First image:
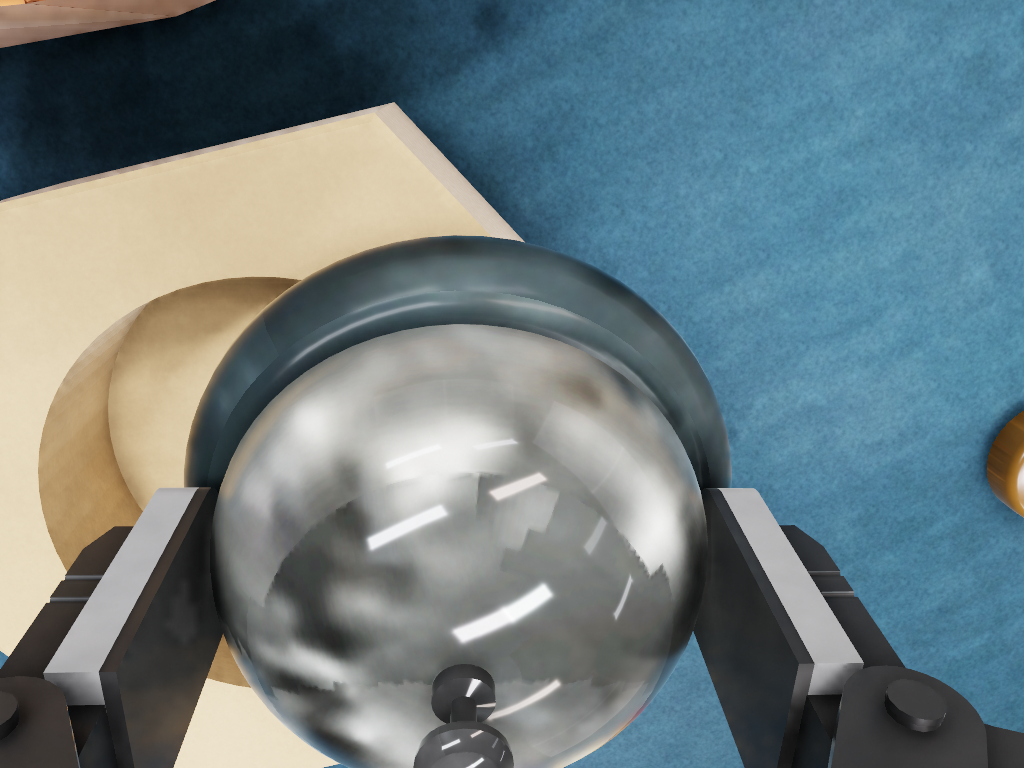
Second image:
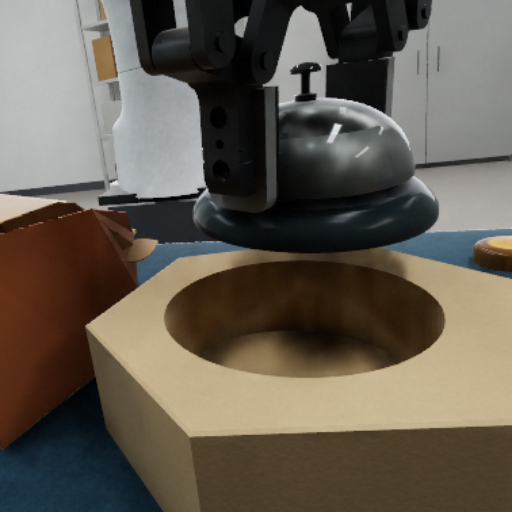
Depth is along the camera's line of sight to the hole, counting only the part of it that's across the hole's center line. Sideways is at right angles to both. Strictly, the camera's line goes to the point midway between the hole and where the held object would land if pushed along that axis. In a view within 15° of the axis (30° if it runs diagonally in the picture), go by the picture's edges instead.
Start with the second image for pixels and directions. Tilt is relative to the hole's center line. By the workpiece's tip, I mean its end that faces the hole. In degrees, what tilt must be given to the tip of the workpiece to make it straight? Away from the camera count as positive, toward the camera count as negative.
-2.1°
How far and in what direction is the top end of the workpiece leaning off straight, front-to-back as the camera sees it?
2.1° toward the camera
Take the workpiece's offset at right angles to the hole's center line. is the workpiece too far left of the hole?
no
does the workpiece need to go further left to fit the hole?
yes
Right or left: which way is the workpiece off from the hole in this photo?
It's off to the right.
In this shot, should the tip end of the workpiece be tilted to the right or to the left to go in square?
It should be tilted to the right.
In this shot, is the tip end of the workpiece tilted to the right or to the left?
It's tilted to the left.
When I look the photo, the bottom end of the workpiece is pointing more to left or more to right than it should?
left
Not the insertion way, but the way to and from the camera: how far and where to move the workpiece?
34.8 mm closer to the camera
